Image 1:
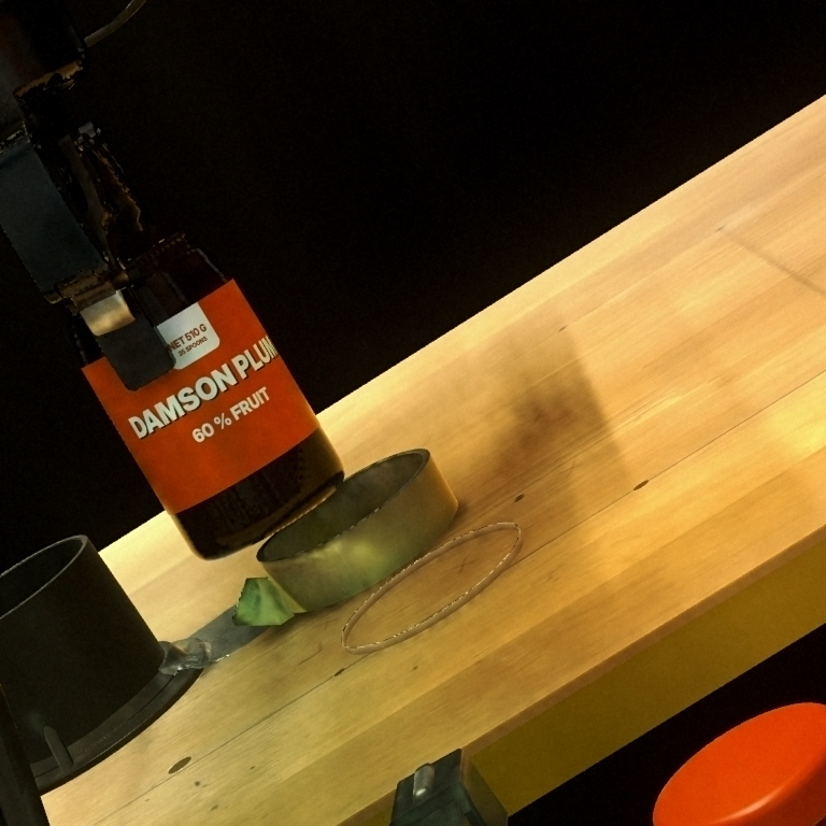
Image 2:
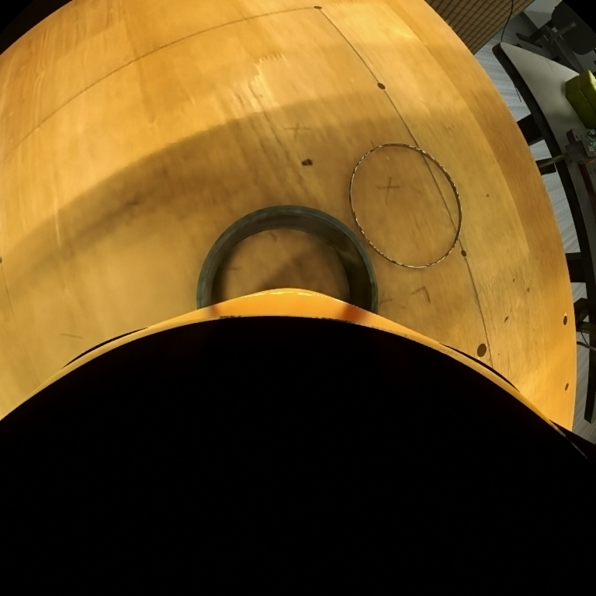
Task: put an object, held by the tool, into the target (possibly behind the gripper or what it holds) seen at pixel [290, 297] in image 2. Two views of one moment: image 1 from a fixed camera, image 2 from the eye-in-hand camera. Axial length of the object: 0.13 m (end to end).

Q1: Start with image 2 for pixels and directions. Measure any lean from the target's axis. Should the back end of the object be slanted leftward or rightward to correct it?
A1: It should be slanted rightward.

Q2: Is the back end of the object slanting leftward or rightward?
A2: It slants leftward.

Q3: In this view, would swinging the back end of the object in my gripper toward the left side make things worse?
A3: Yes

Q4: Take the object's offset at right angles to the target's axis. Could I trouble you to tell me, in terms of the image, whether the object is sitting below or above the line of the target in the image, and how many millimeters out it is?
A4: Below, 32 mm

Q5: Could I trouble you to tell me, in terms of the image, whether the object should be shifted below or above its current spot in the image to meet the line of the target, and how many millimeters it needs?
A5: Above, 32 mm

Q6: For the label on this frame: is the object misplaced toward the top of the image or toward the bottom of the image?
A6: Bottom

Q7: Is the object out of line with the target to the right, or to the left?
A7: left

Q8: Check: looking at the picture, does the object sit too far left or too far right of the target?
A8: Too far left
